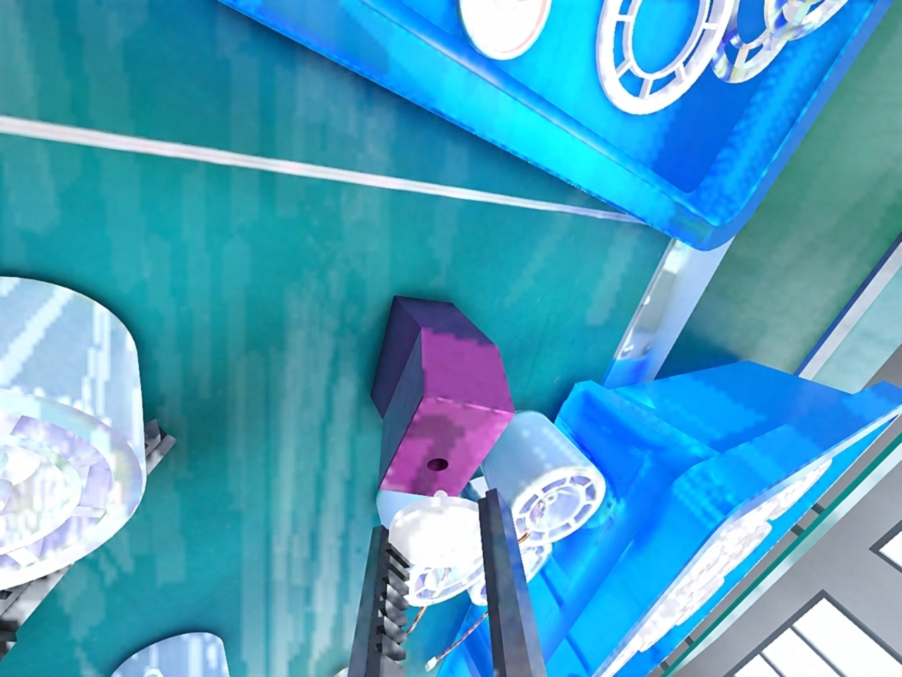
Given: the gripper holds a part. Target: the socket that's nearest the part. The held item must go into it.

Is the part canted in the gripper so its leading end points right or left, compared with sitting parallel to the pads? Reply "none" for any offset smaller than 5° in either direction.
none
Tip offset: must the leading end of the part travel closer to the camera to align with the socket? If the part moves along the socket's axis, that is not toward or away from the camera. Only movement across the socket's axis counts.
yes
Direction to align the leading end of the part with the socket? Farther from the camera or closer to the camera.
closer
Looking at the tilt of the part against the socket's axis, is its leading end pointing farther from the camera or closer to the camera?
farther
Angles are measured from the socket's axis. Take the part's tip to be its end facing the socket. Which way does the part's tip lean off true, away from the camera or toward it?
Away
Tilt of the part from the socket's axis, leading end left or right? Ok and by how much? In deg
1° right
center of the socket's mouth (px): (437, 464)
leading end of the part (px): (440, 493)
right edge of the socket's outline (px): (448, 464)
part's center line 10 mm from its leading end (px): (441, 520)
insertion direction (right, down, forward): [-0.07, -0.63, 0.78]
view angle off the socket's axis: 56°
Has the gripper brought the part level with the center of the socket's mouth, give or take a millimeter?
no
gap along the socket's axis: 0.0097 m
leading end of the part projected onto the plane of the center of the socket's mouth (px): (439, 468)
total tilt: 6°
